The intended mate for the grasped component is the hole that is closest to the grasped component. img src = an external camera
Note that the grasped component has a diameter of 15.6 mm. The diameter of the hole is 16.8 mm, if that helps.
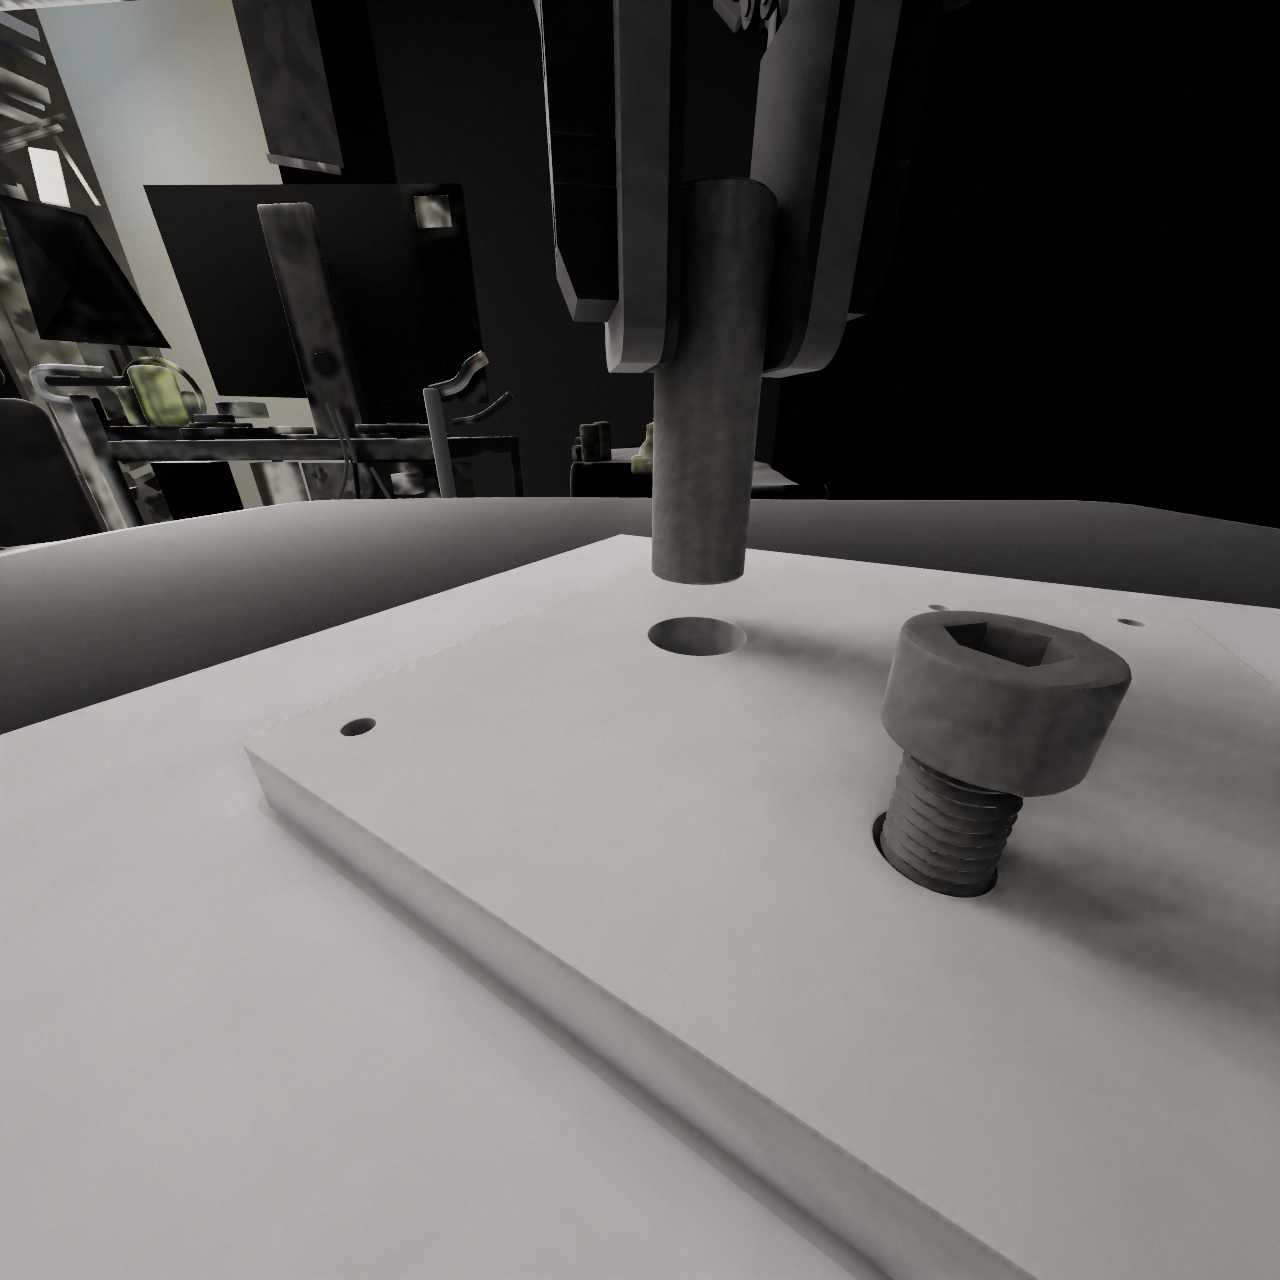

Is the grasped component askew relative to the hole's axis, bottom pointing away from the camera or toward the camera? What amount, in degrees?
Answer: toward, 1°

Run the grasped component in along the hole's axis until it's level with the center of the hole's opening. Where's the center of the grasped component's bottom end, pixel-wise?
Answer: (694, 627)

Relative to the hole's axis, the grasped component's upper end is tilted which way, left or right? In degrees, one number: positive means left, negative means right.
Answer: -1

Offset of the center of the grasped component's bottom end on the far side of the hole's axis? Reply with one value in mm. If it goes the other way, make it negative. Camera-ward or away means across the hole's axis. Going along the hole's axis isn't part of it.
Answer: 2.9

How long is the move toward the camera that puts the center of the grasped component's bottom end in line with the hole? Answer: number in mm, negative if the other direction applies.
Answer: 2.9

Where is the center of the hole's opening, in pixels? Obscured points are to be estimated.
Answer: (696, 634)

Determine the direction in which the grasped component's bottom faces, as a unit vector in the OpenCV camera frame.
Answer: [0.00, 0.92, 0.39]

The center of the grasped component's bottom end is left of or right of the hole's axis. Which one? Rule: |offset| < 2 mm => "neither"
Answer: neither

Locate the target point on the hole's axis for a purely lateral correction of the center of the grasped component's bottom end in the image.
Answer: (699, 577)

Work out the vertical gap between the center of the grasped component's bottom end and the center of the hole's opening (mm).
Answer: 10.1 mm

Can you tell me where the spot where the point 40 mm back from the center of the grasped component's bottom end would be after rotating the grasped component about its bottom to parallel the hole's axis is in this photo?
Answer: (709, 287)

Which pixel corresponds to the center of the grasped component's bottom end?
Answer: (696, 573)

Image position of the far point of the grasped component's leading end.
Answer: (697, 562)

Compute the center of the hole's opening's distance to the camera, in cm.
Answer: 8.2 cm
